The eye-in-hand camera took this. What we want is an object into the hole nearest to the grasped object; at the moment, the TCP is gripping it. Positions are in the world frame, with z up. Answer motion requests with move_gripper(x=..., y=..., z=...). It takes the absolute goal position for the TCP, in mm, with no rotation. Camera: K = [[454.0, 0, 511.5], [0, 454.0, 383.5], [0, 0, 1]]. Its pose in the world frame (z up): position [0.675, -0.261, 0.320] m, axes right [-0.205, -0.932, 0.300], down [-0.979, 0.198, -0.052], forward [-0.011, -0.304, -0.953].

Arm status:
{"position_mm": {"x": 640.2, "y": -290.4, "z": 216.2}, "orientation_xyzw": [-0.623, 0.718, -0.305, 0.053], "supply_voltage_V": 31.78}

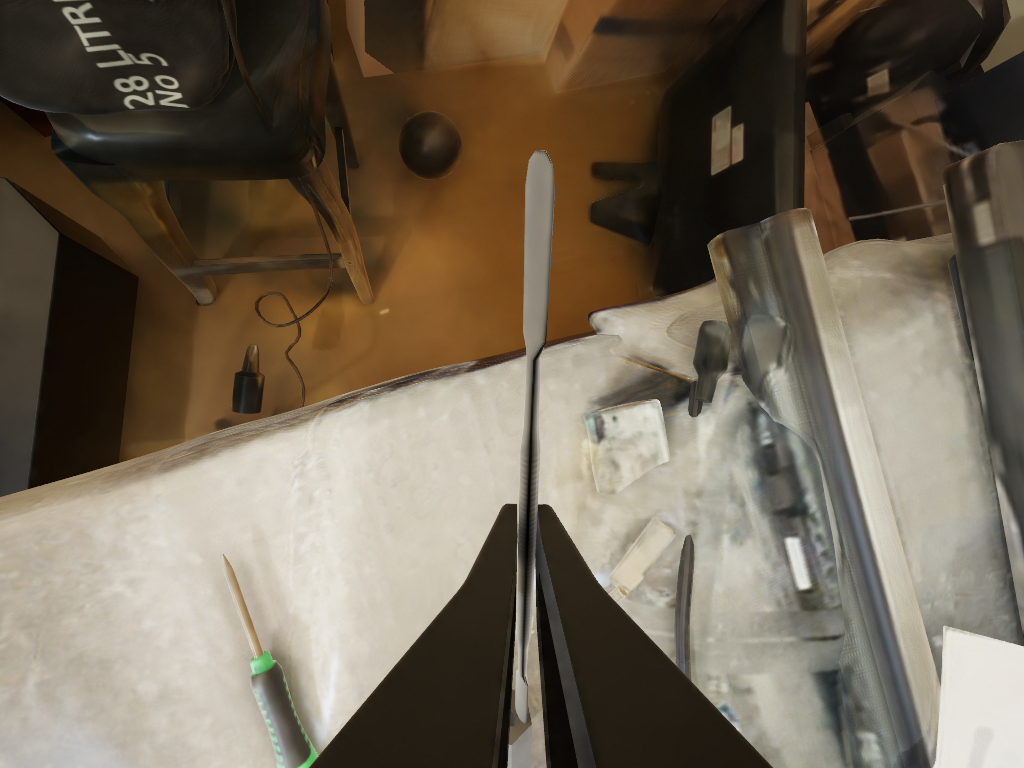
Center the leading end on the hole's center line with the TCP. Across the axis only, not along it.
move_gripper(x=642.1, y=-286.5, z=213.3)
